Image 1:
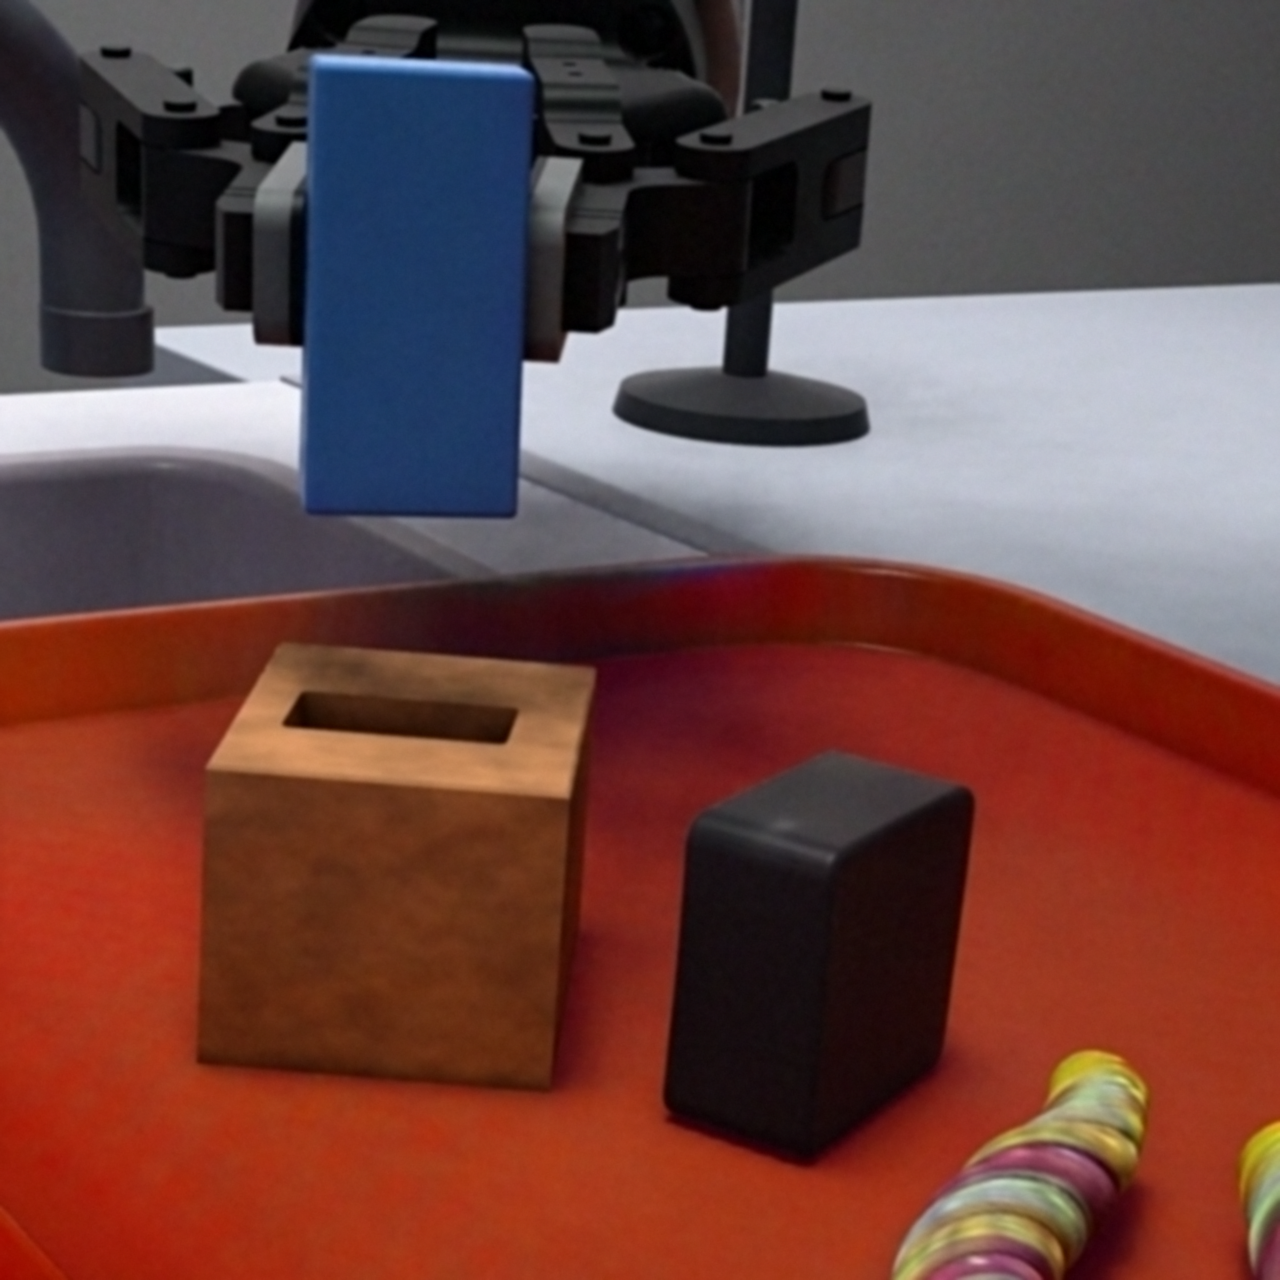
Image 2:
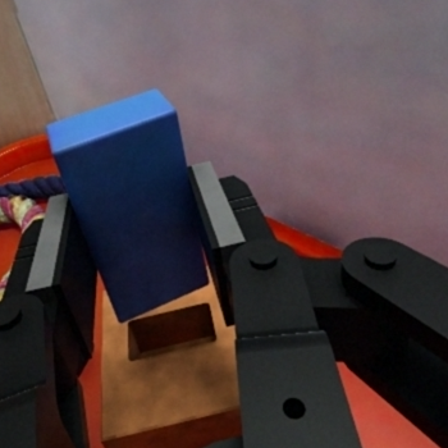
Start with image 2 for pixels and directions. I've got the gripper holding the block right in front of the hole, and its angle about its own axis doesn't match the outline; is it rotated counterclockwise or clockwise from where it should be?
It's rotated 14° counterclockwise from where it should be.
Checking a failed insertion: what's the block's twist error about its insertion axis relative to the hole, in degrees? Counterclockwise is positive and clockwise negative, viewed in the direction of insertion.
14°
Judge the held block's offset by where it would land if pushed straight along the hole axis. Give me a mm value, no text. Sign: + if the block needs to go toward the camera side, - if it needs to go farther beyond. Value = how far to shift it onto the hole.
-5.6
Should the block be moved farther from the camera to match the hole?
Yes
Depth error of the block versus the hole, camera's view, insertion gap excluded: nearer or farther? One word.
nearer
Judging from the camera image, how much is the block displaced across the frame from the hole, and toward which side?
0.6 mm toward the right
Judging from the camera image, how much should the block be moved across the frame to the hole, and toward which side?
0.6 mm toward the left
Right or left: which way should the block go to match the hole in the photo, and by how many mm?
Left, 0.6 mm
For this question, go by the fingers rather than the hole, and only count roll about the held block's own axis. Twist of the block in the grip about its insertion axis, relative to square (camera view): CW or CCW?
CCW
